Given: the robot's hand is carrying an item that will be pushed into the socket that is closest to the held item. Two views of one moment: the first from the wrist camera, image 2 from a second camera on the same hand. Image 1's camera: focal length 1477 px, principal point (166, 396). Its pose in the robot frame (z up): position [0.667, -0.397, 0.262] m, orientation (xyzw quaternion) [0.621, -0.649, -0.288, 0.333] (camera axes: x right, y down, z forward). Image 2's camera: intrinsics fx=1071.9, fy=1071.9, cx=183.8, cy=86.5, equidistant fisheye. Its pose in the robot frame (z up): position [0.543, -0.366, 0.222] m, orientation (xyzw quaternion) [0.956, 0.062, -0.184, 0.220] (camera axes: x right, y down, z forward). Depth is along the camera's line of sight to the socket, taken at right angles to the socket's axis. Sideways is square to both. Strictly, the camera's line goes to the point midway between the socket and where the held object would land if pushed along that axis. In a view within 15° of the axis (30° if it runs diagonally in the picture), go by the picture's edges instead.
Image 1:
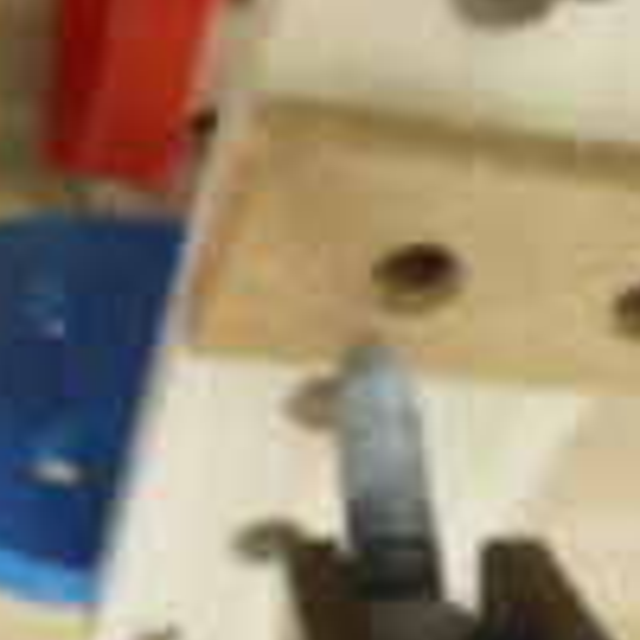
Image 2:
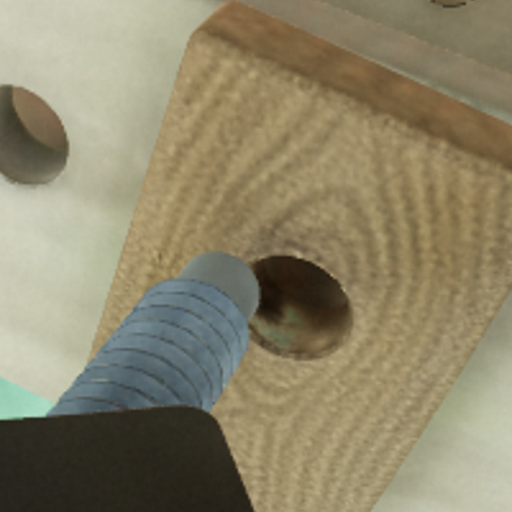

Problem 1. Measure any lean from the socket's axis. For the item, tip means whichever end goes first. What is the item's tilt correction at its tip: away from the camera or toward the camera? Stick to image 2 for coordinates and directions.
The tip needs 3° toward the camera.
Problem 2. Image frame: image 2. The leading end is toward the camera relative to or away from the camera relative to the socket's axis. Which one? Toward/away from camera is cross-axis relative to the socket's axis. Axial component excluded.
toward
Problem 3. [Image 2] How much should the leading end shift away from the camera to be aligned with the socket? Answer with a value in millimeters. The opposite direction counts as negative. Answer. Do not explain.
5
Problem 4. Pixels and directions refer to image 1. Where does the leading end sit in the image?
(368, 354)
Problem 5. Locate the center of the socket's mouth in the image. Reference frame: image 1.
(414, 281)
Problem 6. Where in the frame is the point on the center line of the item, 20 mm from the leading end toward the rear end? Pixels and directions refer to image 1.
(384, 478)
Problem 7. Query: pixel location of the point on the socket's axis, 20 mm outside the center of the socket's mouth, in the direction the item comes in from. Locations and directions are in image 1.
(442, 399)
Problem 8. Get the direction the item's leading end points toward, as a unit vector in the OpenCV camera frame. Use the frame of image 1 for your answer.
[-0.01, -0.79, 0.62]
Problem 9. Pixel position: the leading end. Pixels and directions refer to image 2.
(222, 285)
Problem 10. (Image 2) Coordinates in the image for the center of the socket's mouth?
(290, 308)
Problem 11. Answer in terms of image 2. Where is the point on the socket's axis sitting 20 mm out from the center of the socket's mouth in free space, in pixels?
(226, 426)
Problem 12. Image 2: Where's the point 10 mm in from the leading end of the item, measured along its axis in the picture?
(186, 337)
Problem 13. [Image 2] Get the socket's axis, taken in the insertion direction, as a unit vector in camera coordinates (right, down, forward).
[0.38, -0.40, 0.84]
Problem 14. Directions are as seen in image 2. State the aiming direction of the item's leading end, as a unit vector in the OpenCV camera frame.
[0.37, -0.34, 0.86]
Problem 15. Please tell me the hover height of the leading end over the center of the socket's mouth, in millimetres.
8
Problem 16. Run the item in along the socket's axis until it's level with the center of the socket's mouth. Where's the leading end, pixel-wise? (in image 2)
(247, 246)
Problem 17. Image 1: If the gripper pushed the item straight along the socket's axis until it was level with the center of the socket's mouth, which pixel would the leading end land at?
(359, 311)
